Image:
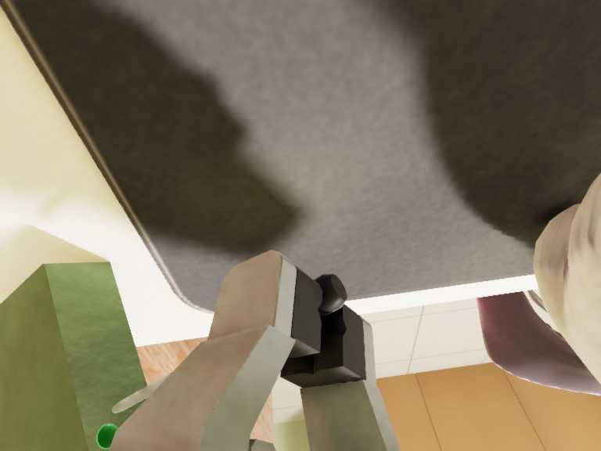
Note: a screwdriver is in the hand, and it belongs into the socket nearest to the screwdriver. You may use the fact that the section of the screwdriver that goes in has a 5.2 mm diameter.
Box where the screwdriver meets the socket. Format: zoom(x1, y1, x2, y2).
zoom(40, 301, 190, 451)
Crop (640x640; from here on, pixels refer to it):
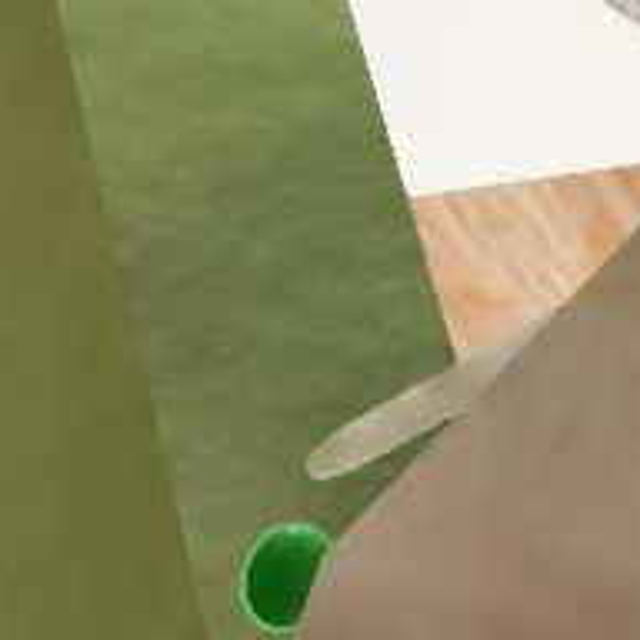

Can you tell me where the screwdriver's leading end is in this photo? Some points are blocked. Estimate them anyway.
(308, 470)

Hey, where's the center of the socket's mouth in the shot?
(290, 576)

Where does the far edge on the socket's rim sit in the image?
(331, 553)

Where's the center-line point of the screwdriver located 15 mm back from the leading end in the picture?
(433, 401)

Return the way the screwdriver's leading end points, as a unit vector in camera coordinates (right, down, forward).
[-0.79, 0.51, 0.34]

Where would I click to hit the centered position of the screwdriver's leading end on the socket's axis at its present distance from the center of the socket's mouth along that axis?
(359, 541)

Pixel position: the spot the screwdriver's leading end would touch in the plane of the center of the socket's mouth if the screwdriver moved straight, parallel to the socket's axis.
(241, 506)

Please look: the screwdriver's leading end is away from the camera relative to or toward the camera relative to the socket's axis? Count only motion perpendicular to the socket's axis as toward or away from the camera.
toward

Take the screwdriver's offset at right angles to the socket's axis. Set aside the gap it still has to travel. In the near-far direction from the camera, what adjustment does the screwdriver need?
Move it farther from the camera.

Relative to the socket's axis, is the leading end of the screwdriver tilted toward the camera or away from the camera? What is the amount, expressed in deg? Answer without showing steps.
1.9 degrees toward

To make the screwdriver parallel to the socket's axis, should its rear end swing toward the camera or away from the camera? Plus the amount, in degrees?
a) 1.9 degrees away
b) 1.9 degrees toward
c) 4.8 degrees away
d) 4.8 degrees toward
b

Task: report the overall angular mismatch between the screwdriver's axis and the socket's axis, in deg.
2.0
